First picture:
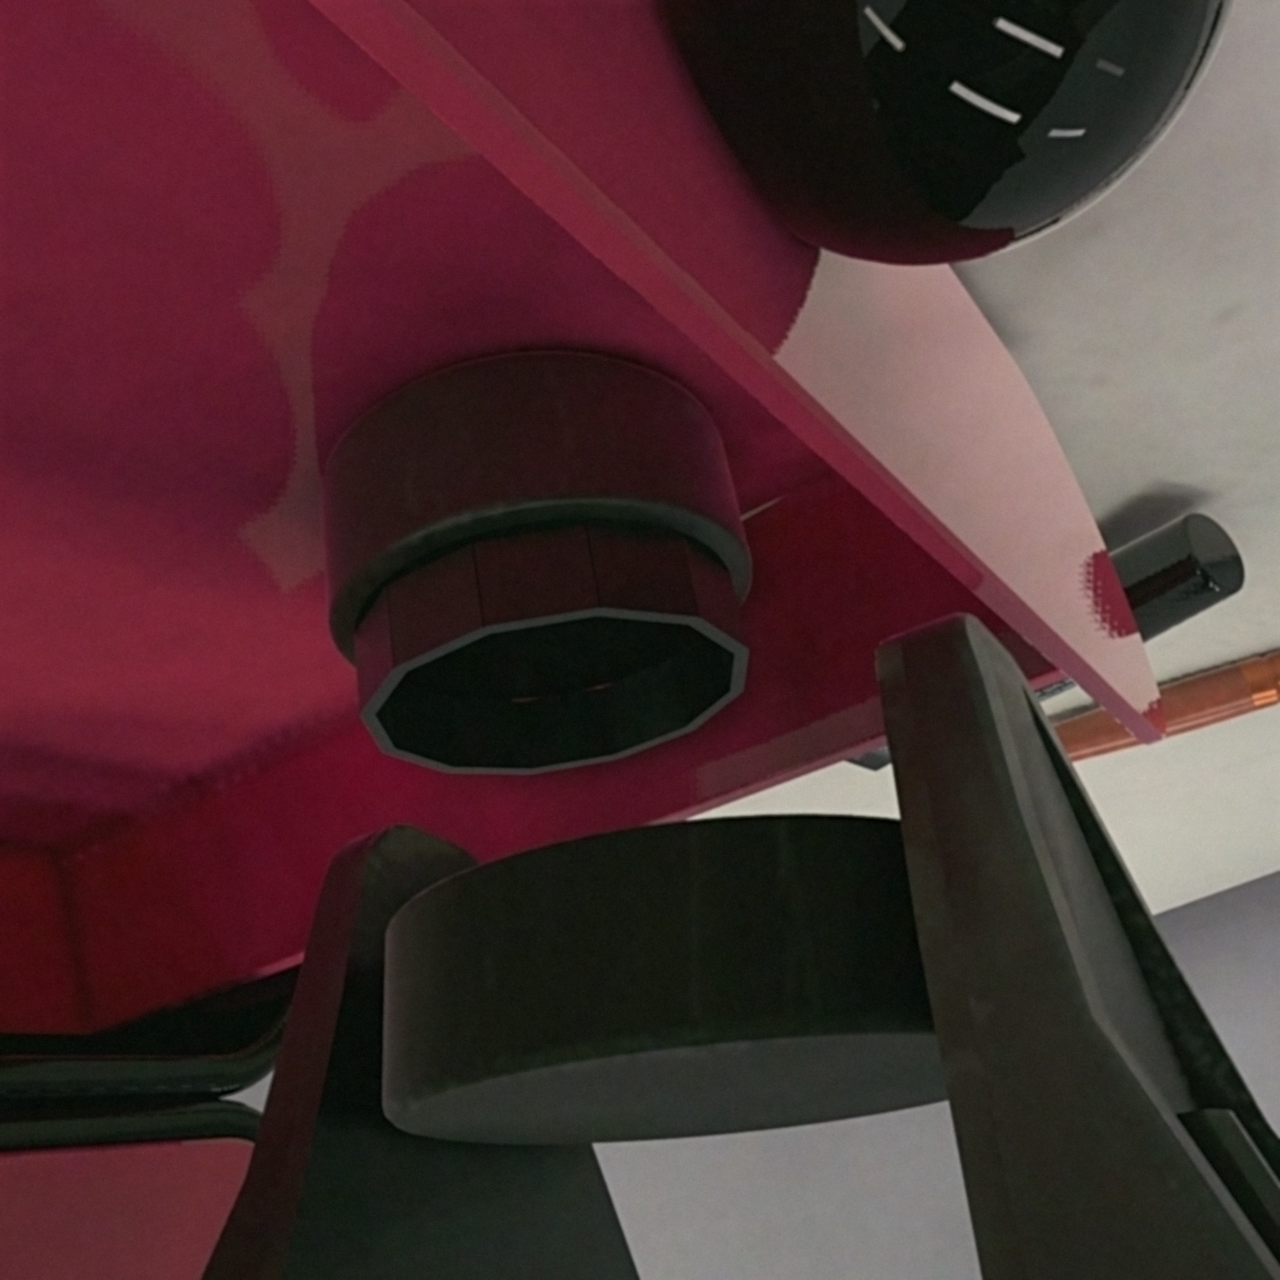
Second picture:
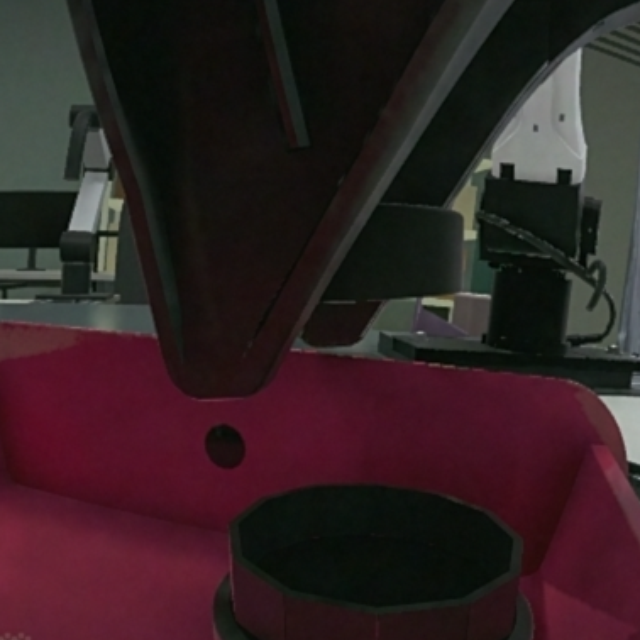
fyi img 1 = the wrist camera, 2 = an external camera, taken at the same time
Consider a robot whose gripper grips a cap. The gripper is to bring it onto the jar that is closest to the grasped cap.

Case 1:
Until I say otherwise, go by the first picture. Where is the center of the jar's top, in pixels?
(560, 702)
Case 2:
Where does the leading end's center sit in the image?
(702, 919)
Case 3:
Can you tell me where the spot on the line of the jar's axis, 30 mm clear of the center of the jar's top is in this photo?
(605, 987)
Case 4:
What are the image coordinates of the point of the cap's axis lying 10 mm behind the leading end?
(716, 1054)
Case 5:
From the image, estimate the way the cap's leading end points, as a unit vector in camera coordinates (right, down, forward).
[-0.08, -0.87, 0.48]
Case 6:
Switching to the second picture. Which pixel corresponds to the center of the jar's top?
(376, 533)
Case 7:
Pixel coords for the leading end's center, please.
(319, 293)
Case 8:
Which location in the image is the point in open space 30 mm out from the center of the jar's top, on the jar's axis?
(392, 313)
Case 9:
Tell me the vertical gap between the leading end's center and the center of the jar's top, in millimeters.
30.7 mm
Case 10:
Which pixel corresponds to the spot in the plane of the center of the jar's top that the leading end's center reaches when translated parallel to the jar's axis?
(309, 471)
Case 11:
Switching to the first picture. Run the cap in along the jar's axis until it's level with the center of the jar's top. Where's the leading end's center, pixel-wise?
(634, 574)
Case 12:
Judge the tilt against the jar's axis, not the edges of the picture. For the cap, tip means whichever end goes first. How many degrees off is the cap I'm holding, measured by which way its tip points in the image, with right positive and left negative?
5°
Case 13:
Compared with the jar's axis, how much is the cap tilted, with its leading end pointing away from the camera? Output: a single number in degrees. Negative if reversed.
3
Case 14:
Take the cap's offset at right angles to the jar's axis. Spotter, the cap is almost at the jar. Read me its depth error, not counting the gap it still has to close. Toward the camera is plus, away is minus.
+25.3 mm
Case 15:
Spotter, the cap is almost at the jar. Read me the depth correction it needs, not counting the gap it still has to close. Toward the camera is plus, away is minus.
-25.3 mm
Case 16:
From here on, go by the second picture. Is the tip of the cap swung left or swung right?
It's swung right.
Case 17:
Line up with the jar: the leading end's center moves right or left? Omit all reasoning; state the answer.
Right
